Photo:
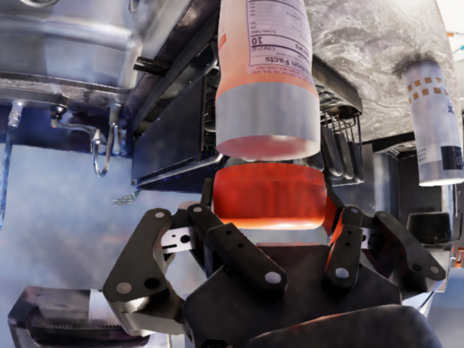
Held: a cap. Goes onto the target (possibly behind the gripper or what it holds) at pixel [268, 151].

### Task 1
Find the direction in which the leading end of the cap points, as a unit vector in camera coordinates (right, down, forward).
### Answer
[0.04, -0.98, 0.21]
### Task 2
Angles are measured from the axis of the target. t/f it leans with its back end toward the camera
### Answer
true
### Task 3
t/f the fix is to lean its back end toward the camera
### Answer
false
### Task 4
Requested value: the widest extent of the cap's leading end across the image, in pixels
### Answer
108 px
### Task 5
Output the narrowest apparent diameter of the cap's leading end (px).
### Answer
23 px
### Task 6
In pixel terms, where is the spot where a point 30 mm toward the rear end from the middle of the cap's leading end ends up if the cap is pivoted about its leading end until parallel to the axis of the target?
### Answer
x=269, y=221
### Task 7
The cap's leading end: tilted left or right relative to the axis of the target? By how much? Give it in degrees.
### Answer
0 degrees
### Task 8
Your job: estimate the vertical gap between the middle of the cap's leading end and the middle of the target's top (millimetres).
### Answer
15.2 mm
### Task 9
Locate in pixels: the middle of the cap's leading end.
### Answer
x=269, y=176
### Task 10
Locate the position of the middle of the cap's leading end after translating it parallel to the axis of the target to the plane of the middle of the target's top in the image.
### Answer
x=269, y=154
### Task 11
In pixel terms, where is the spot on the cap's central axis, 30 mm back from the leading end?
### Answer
x=268, y=221
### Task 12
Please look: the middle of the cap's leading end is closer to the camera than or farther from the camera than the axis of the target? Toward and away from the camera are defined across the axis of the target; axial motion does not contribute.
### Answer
Farther
